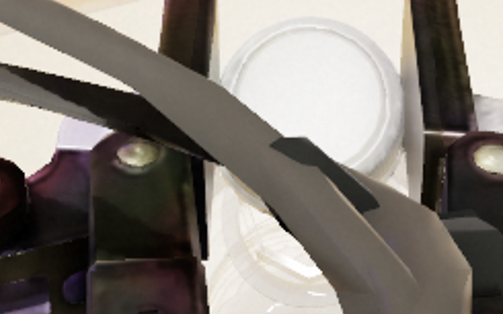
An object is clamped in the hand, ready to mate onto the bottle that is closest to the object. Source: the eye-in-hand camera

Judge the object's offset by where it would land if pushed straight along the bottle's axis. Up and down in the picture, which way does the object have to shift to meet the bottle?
Down
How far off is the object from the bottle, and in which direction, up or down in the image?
4.0 mm up
